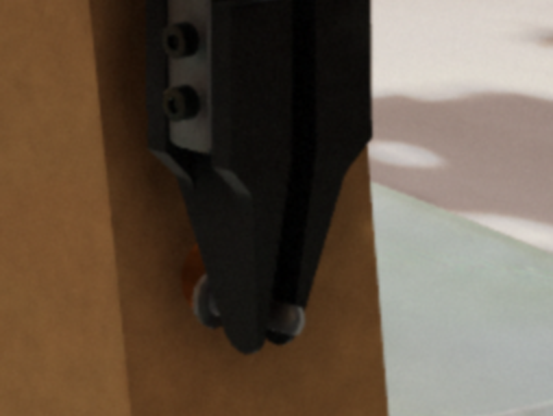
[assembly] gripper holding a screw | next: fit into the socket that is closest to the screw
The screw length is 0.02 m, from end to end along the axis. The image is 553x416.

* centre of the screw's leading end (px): (206,297)
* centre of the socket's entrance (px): (206,275)
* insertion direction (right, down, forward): [-0.70, -0.17, 0.69]
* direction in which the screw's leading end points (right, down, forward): [-0.70, -0.17, 0.69]
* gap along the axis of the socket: 5.1 mm
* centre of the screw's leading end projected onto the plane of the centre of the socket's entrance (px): (184,291)
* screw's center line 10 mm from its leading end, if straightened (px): (248,308)
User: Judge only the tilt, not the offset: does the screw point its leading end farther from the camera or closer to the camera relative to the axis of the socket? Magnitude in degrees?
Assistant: 0°
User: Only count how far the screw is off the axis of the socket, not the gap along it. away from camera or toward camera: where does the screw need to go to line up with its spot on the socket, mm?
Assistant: away from camera, 3.9 mm
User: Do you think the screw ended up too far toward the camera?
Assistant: Yes
